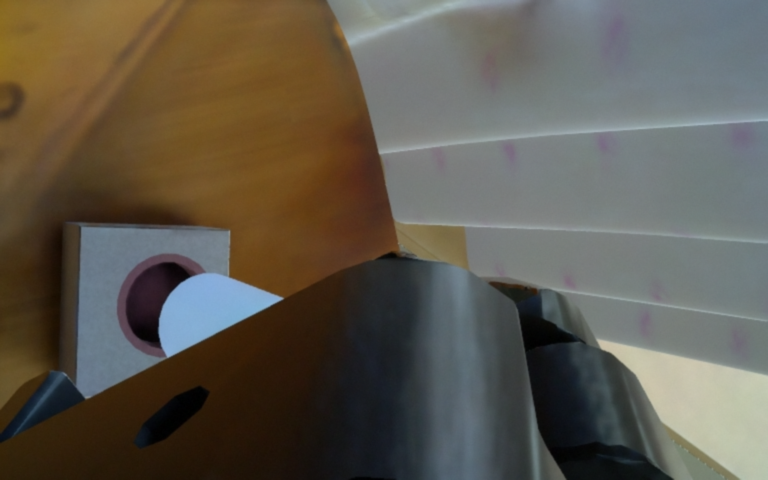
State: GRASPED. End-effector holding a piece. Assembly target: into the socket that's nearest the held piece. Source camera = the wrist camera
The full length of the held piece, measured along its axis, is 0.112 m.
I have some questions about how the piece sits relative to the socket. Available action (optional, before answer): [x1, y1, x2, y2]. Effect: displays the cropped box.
[20, 180, 280, 440]
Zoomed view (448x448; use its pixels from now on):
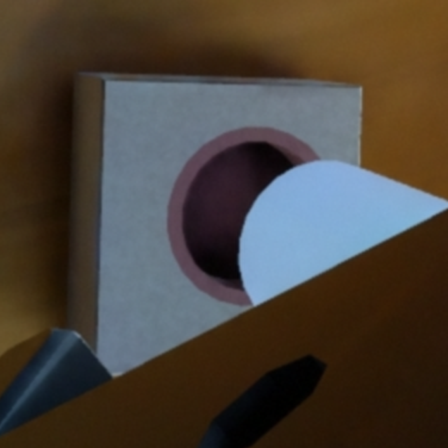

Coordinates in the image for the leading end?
(320, 247)

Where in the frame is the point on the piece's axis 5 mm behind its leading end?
(331, 253)

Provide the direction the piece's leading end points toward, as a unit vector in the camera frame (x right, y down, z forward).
[-0.47, -0.08, 0.88]

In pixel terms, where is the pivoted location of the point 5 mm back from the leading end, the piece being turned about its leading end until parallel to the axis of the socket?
(330, 252)

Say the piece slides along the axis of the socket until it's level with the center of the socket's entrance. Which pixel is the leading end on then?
(230, 204)

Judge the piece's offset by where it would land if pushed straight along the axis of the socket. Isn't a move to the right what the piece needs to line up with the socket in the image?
Yes

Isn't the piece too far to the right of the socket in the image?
No

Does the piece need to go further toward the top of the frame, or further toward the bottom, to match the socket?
Further toward the bottom

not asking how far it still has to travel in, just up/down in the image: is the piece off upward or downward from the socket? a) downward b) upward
b

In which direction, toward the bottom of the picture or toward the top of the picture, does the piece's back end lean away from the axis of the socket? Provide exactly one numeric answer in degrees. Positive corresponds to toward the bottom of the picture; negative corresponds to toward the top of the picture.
2

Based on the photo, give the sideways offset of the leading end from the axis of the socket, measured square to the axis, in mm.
4.7 mm
